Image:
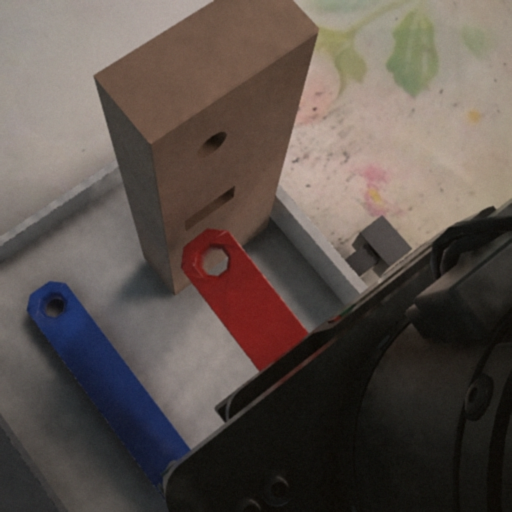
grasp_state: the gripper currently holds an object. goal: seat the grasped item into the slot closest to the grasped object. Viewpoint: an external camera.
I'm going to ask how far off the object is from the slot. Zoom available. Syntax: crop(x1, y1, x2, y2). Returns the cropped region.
crop(80, 90, 350, 360)
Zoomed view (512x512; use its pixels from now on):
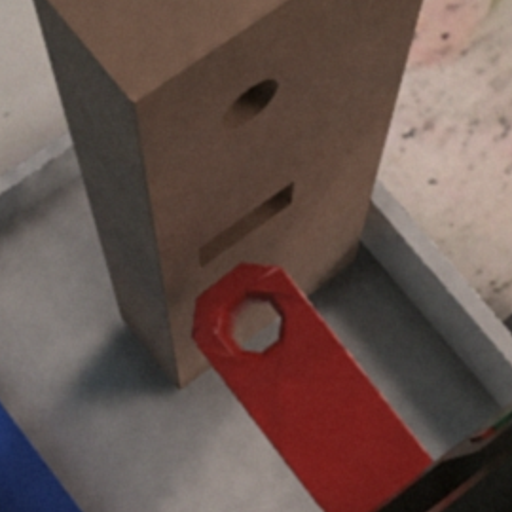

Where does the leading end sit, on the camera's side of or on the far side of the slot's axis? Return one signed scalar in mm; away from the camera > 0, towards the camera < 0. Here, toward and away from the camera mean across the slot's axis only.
-5.0

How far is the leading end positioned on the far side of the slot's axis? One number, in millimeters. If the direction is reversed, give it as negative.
-5.0

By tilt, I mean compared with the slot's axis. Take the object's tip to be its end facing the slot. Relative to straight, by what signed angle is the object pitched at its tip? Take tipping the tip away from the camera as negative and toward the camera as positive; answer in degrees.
+2°

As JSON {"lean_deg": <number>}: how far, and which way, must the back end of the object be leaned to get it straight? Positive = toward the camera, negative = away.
{"lean_deg": 2}

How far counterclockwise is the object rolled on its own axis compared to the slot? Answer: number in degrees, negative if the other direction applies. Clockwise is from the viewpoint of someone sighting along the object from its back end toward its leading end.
15

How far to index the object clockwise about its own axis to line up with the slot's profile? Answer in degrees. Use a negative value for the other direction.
15

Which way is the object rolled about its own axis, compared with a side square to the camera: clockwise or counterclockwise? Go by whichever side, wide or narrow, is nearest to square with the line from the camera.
Counterclockwise

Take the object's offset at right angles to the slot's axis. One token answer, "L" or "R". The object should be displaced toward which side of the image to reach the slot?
R
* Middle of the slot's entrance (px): [246, 225]
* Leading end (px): [223, 283]
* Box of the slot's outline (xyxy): [198, 180, 294, 268]
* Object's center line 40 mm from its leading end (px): [361, 462]
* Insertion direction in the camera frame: [-0.63, -0.76, 0.19]
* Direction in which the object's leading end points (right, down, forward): [-0.61, -0.78, 0.16]
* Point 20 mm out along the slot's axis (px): [314, 307]
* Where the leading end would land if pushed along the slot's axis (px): [198, 254]
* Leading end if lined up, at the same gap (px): [270, 254]
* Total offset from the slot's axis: 11.1 mm
